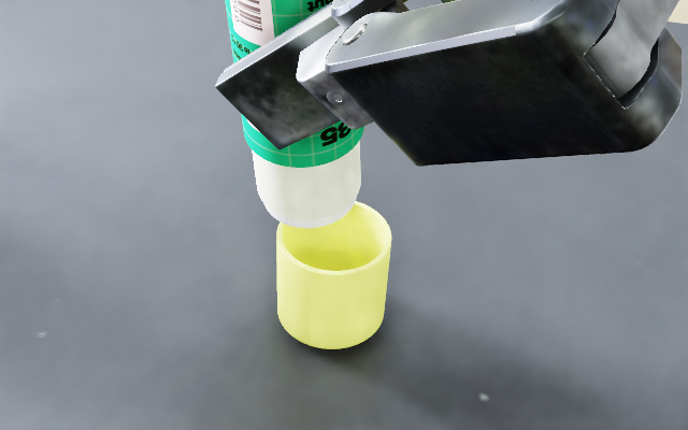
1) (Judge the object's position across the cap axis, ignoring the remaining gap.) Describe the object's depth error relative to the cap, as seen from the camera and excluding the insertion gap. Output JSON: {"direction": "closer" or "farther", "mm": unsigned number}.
{"direction": "farther", "mm": 5.1}

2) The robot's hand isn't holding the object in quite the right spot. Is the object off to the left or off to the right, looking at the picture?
It's off to the left.

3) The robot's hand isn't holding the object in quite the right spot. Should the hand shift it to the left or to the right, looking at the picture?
It should shift it to the right.

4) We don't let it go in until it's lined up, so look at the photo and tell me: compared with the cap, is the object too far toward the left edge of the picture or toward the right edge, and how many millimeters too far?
Toward the left edge, 6.7 mm

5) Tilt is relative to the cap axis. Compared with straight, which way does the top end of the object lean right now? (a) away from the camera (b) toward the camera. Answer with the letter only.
b

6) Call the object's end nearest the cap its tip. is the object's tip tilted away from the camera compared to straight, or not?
yes

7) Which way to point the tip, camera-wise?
Toward the camera.

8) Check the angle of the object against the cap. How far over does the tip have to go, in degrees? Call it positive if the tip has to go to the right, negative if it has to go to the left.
-4°

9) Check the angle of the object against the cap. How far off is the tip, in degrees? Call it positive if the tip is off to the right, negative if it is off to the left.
+4°

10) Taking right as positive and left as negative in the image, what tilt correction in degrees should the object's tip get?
-4°
